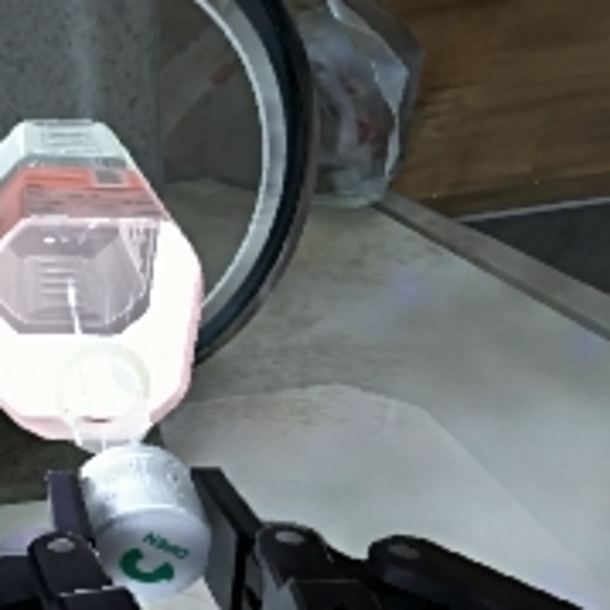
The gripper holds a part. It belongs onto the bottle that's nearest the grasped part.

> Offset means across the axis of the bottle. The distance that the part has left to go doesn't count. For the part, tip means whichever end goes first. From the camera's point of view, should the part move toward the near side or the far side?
Toward the far side.
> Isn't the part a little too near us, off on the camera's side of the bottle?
Yes
